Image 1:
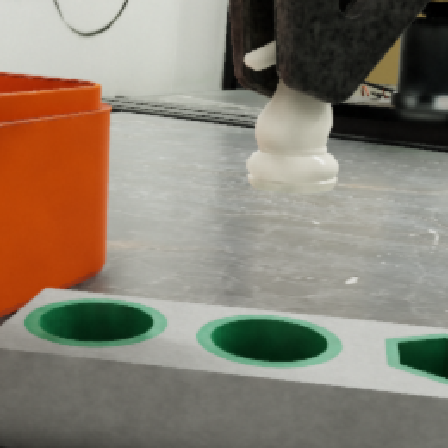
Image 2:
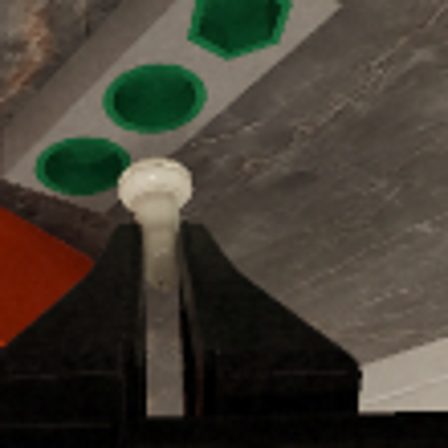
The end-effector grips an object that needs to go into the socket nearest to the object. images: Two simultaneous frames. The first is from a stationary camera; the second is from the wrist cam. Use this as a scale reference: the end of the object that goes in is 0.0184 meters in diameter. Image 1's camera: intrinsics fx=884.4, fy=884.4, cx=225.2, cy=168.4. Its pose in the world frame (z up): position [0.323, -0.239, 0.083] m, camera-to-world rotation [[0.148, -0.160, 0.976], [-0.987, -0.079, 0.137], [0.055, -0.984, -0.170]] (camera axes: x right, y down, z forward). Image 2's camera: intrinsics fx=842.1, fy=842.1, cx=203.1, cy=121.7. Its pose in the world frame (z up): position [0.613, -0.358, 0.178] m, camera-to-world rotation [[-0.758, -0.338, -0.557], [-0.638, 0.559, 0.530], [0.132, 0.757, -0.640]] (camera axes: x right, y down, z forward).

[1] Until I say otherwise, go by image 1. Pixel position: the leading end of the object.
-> [291, 185]
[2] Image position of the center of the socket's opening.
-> [269, 339]
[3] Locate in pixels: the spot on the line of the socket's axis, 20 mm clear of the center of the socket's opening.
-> [275, 243]
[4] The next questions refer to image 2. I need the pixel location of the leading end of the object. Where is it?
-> [154, 177]
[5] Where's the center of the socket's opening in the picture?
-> [155, 100]
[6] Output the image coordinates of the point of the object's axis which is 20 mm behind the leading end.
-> [160, 244]
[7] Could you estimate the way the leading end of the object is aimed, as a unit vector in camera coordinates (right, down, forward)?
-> [-0.11, -0.77, 0.63]
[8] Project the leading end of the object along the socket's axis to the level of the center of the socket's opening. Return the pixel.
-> [143, 88]
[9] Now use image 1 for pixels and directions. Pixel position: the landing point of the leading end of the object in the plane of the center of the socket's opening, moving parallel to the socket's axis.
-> [281, 331]
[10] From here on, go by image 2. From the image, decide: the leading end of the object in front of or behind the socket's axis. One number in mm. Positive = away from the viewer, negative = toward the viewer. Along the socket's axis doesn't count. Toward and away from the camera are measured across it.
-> -5.2
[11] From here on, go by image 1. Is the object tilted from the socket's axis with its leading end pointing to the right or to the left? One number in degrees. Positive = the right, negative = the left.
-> 2
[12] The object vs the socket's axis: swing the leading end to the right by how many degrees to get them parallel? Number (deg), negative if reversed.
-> -2
